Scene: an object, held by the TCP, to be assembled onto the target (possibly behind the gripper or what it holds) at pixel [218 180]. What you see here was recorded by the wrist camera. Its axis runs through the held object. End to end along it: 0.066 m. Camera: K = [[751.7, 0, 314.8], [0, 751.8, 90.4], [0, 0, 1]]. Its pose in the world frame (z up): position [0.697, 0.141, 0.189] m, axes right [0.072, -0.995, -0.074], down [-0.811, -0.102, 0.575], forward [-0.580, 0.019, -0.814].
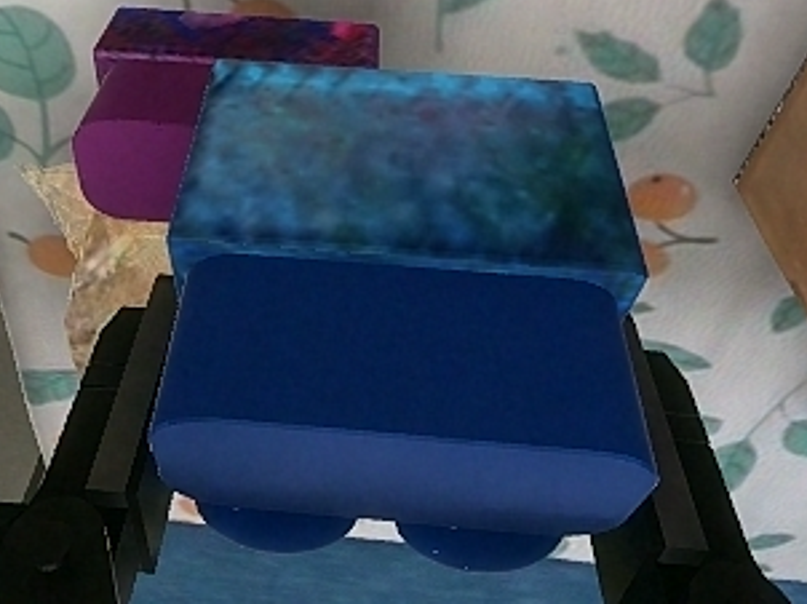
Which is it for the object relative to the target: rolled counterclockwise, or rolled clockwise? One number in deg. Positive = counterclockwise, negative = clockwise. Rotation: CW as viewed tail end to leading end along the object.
0.7
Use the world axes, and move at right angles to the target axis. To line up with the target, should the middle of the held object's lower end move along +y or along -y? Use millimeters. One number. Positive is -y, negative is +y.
-33.5
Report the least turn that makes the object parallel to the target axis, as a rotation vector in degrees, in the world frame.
[0, 8, 0]
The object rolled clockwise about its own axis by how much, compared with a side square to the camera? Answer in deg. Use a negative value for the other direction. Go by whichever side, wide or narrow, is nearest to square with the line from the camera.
4.1
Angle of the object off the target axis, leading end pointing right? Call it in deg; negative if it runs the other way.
-0.6
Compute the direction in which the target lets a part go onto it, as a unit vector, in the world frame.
[0.00, 0.00, -1.00]
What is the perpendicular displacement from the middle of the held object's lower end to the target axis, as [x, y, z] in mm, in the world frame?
[-6.9, 33.5, 0.0]
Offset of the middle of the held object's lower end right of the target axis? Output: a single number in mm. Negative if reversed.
33.3
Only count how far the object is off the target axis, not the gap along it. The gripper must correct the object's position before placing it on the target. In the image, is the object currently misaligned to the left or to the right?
To the right
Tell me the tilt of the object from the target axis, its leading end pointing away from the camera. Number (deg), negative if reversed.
-8.1
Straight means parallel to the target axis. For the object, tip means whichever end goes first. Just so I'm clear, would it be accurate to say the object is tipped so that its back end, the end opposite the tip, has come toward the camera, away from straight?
No
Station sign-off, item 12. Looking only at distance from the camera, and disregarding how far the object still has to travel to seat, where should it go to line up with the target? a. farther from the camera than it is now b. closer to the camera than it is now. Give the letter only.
a
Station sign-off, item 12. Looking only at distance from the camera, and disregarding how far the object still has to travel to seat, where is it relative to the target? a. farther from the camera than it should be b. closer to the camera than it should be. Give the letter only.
b
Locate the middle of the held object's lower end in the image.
(387, 191)
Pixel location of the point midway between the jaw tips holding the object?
(385, 332)
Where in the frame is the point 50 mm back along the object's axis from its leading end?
(384, 467)
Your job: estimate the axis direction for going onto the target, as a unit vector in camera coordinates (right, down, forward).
[0.07, -0.58, 0.81]
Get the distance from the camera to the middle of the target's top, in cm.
15.4 cm
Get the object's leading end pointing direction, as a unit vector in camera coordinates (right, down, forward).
[0.08, -0.69, 0.72]
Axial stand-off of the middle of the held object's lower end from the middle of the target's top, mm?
5.5 mm
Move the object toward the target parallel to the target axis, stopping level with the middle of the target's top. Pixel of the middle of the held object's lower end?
(387, 172)
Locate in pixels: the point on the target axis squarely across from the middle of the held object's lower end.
(213, 199)
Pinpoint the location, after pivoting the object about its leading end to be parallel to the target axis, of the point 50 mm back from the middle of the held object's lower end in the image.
(389, 444)
